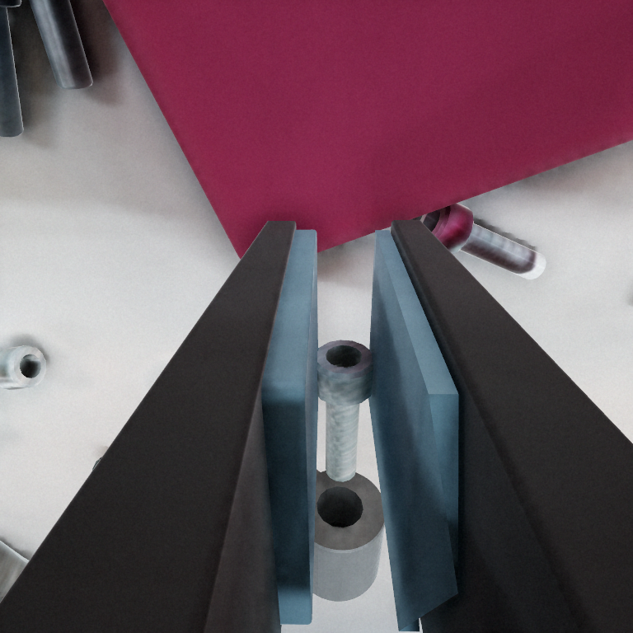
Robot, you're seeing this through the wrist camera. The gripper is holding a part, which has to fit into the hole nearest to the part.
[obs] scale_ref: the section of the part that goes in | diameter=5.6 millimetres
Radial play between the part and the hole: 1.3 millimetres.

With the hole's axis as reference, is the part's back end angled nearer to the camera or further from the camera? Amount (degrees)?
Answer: 0 deg
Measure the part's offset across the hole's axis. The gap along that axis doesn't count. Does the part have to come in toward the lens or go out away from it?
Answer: in
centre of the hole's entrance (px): (339, 506)
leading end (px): (340, 470)
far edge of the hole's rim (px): (341, 486)
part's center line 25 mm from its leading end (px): (343, 361)
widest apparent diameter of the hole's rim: 46 px
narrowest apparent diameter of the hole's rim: 40 px
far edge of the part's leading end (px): (341, 458)
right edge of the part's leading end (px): (356, 471)
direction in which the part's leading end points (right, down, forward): [0.01, 0.85, 0.53]
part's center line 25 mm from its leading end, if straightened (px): (347, 361)
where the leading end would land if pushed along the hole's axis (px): (340, 482)
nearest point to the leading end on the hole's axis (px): (340, 494)
